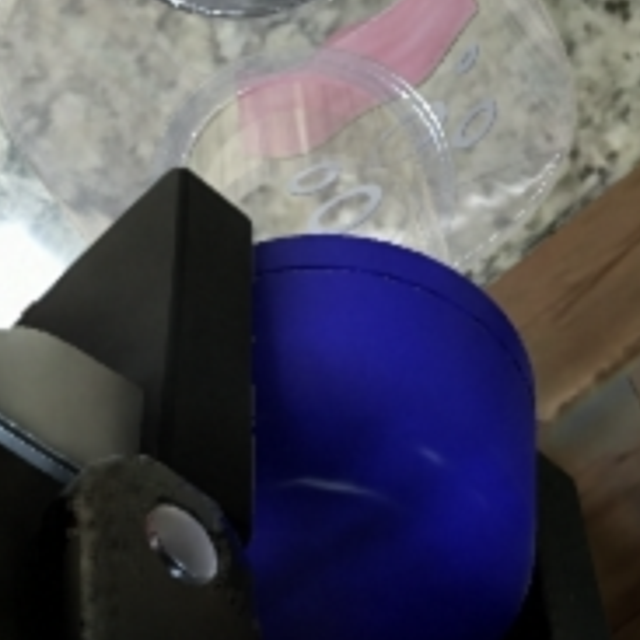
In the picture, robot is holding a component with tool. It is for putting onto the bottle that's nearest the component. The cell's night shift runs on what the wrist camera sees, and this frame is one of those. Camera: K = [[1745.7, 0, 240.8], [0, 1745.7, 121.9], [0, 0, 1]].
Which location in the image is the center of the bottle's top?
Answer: [316, 278]

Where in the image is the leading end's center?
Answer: [334, 390]

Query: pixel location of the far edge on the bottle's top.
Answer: [337, 397]

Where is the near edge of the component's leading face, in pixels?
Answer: [298, 232]

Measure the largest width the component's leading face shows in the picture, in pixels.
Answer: 397

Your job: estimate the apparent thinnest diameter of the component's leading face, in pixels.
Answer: 298

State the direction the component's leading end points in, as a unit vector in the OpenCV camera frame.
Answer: [0.11, -0.54, 0.83]

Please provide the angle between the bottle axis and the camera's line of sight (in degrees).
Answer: 25

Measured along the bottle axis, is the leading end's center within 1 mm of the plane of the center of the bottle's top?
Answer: No

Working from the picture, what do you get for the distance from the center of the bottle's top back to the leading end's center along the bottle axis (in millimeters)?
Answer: 29

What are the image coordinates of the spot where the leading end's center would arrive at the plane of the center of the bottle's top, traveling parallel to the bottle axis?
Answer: [308, 239]

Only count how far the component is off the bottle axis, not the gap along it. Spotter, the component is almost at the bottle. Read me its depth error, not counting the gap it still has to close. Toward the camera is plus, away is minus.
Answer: +4 mm

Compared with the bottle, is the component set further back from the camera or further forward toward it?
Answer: Further forward

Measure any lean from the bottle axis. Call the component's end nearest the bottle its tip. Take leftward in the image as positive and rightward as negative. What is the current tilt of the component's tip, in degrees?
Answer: -10°

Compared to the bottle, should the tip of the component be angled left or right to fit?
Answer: Left.

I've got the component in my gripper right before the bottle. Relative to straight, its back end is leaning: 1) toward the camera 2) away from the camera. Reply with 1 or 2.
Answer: 2

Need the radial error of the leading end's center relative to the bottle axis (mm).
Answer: 4
